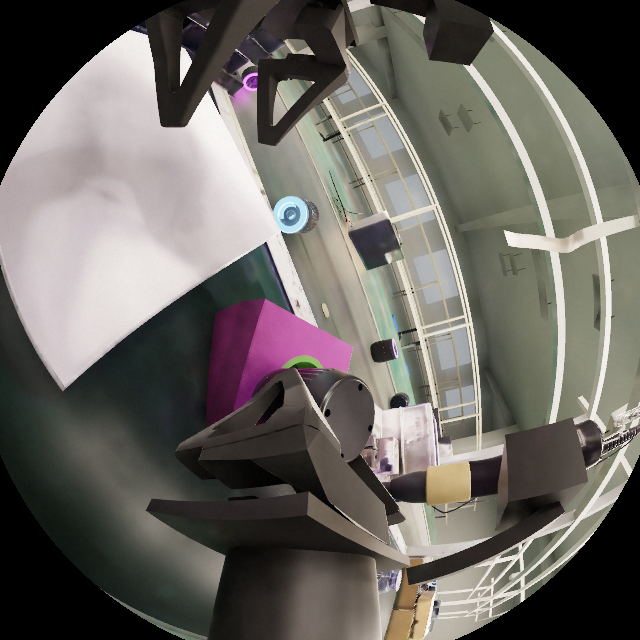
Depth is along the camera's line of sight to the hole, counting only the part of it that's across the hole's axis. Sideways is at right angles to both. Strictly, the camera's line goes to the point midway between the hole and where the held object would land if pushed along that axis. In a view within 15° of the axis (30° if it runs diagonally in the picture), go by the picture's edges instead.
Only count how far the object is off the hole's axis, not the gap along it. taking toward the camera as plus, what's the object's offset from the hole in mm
+26.3 mm
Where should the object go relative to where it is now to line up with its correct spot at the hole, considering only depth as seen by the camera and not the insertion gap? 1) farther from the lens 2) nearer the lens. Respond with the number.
1
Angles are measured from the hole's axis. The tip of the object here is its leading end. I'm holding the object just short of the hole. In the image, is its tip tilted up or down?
Down
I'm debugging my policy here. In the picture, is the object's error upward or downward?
Downward
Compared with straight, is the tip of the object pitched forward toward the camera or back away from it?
The tip is pitched back away from the camera.
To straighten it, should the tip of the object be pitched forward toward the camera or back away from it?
The tip should be pitched forward toward the camera.
